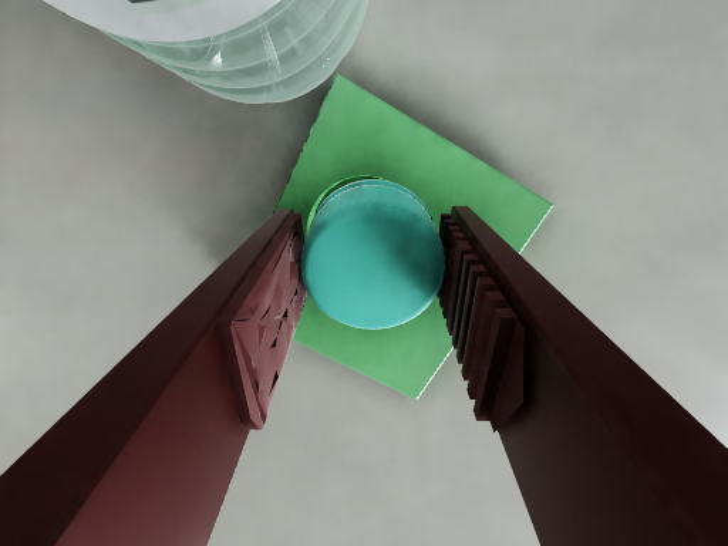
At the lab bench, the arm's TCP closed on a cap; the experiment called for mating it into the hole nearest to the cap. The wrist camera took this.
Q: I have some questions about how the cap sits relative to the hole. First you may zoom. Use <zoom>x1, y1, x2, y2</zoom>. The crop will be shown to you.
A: <zoom>220, 70, 470, 320</zoom>
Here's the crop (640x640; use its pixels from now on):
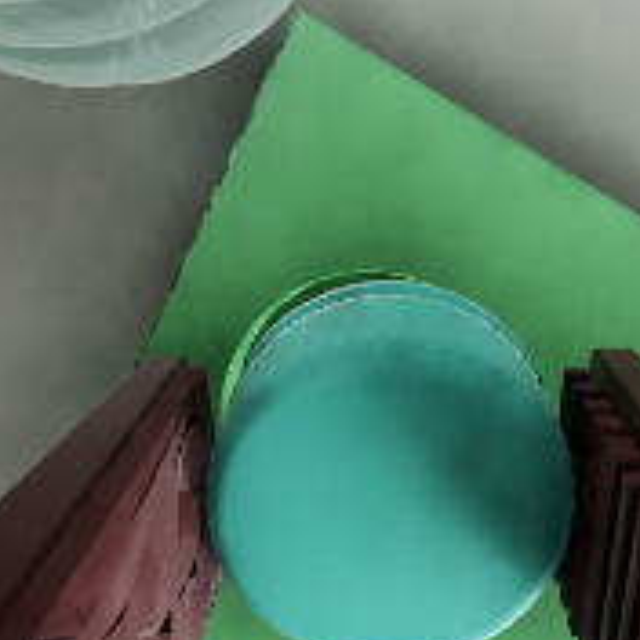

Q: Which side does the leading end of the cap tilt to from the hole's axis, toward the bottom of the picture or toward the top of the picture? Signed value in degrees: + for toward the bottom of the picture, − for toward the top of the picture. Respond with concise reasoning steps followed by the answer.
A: Leading end at x=388, y=442
10 mm back along its center line: x=389, y=487
If it were straight, that would be at x=389, y=463
The difference has a component of 24.6 px toward the bottom of the picture
At about 10.54 px/mm, that's 24.6 / 10.54 = 2.3 mm
Its rear end leans asin(2.3 / 10) = 13° that way, so its leading end points toward the top of the picture
Answer: -13

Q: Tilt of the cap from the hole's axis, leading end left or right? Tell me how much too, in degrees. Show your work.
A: Leading end at x=388, y=442
10 mm back along its center line: x=389, y=487
If it were straight, that would be at x=389, y=463
The difference has a component of 0.3 px right
At about 10.81 px/mm, that's 0.3 / 10.81 = 0.0 mm
Its rear end leans asin(0.0 / 10) = 0° that way
Answer: 0°

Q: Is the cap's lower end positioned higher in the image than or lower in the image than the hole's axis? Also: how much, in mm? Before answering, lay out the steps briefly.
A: Leading end at x=388, y=442, hole at x=367, y=425
Gap along the axis ≈ 10.3 mm
Pushed straight in, it lands at x=387, y=426
Its miss has a component of 1.0 px toward the bottom of the picture
Scale that way ≈ 8.54 px/mm
Offset = 1.0 / 8.54 = 0.1 mm
Answer: Lower, 0.1 mm
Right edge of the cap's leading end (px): x=548, y=443
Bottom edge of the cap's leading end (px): x=386, y=576
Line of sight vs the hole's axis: 9°
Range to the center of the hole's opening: 9.4 cm
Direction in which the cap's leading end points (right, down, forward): [0.01, -0.50, 0.87]
